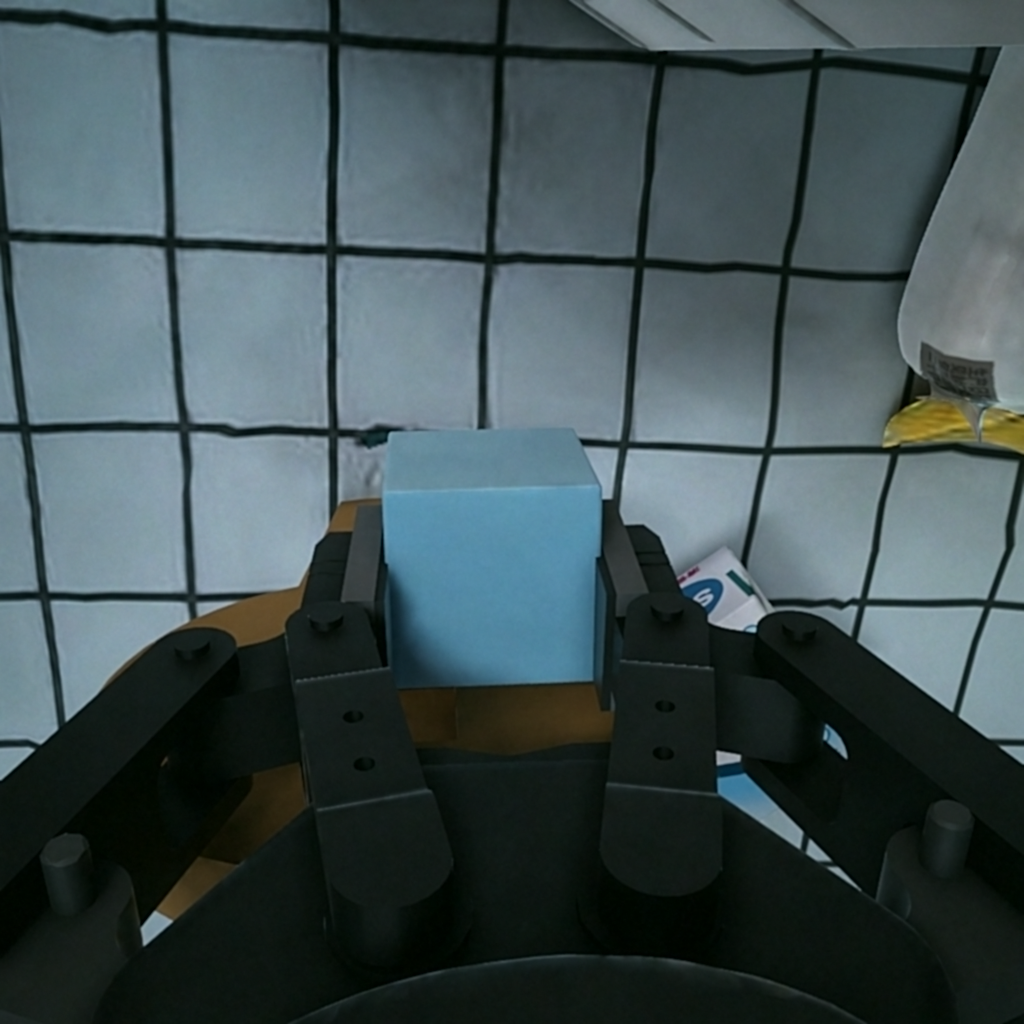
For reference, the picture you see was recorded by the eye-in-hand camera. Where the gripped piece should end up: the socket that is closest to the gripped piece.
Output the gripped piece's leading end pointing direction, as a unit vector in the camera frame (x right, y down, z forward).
[0.00, 0.94, 0.34]

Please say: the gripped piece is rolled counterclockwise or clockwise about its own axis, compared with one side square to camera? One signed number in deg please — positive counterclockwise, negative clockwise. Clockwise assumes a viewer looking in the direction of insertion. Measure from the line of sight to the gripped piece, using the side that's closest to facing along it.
+3

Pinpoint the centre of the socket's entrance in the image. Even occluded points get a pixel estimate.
(358, 688)

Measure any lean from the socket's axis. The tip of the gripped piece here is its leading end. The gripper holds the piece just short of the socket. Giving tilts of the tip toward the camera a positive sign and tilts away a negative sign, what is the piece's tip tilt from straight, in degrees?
+3°

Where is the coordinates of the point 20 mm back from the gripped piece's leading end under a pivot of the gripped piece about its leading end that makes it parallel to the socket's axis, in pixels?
(486, 539)

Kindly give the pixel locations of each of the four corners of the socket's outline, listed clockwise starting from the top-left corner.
(272, 645), (452, 636), (458, 739), (246, 751)

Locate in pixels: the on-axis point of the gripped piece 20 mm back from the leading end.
(488, 537)

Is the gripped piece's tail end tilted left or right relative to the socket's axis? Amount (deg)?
1 degree right

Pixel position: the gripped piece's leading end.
(489, 639)
